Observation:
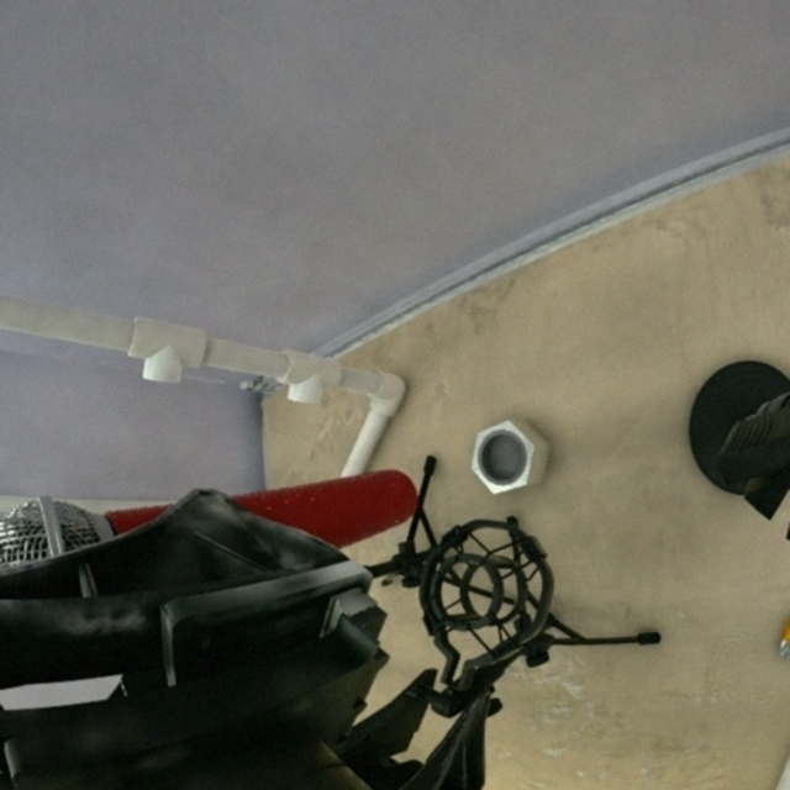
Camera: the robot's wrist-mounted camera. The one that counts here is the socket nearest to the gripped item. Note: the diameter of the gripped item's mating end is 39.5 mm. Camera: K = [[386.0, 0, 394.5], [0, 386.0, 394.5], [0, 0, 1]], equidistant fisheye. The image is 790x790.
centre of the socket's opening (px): (501, 457)
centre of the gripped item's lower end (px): (394, 496)
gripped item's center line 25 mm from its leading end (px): (372, 503)
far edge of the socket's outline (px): (481, 460)
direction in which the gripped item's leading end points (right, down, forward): [0.54, 0.05, 0.84]
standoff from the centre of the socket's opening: 135.2 mm
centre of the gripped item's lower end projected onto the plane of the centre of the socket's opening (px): (493, 481)
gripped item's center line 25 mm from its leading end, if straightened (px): (366, 499)
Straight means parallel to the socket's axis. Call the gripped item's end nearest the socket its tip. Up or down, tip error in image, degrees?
Up 5°
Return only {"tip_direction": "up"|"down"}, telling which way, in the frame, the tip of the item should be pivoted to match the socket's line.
{"tip_direction": "down"}
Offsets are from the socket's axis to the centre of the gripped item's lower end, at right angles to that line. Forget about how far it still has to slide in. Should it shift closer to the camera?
Yes
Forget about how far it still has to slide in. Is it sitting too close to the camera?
No
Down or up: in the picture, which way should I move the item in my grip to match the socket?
up
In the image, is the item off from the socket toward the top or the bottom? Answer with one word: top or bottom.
bottom
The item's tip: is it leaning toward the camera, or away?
away
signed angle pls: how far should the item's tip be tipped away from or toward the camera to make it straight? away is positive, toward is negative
-10°
